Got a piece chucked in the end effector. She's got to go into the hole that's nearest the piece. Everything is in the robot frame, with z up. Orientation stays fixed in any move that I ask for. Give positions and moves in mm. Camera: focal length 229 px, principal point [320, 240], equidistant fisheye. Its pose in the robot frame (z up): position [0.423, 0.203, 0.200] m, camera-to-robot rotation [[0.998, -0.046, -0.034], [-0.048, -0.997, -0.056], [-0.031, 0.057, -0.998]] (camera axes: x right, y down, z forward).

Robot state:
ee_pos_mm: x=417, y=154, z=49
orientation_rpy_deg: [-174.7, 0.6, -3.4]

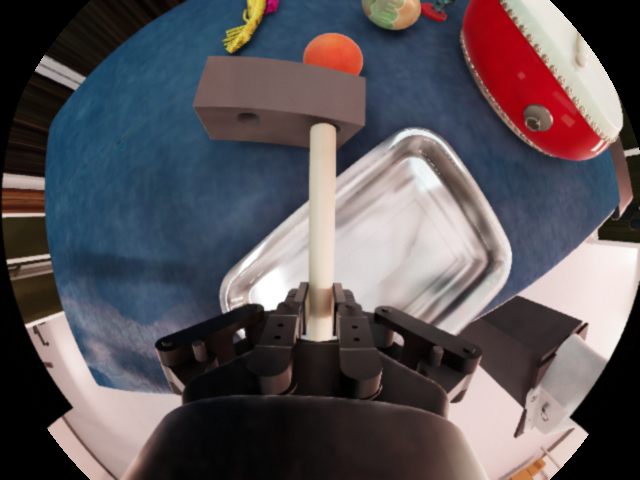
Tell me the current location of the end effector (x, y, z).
x=417, y=154, z=49
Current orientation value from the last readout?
[-174.7, 0.6, -3.4]
